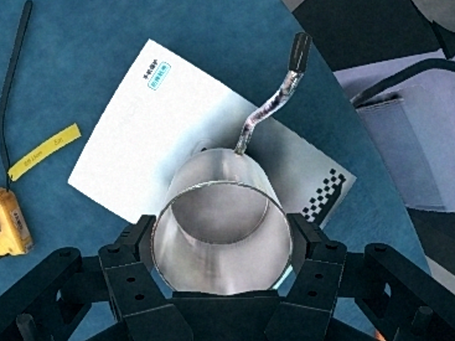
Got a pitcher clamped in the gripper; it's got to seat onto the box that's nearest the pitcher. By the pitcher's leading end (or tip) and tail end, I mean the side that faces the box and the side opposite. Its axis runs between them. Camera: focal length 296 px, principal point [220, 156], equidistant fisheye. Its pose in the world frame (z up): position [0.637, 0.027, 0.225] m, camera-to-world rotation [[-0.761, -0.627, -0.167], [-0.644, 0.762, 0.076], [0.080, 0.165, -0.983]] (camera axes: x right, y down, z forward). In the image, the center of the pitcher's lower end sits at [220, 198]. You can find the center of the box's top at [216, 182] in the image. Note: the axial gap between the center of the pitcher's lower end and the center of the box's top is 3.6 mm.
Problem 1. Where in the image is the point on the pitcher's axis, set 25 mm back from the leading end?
[220, 210]
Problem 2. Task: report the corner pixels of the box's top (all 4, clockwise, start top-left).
[148, 37], [357, 177], [271, 296], [66, 182]
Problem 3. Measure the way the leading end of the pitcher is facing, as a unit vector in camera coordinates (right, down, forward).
[-0.01, -0.15, 0.99]
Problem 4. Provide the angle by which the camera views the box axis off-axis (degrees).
15
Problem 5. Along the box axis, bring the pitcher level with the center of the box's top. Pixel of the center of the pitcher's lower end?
[219, 196]
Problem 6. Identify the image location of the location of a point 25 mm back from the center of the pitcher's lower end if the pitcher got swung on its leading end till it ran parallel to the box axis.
[223, 210]
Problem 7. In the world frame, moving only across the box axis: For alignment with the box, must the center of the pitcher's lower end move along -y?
yes
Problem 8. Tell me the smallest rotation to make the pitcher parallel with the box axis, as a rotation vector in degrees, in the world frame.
[2, -3, 0]
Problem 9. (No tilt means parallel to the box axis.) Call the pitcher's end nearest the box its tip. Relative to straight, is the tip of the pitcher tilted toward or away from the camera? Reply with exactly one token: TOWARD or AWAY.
AWAY
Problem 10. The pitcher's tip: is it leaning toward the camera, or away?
away
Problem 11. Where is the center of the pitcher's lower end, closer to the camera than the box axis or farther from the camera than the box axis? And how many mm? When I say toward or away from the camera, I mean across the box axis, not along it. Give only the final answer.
10.9 mm farther
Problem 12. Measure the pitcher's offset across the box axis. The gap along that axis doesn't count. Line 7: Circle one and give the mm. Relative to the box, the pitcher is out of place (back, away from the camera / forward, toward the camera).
Back, away from the camera, 10.9 mm
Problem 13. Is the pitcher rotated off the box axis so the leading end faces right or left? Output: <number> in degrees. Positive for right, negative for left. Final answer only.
3
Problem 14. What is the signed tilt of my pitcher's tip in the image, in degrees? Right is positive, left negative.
3°
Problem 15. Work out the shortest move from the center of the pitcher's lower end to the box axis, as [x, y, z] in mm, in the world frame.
[8.7, -6.7, 0.0]
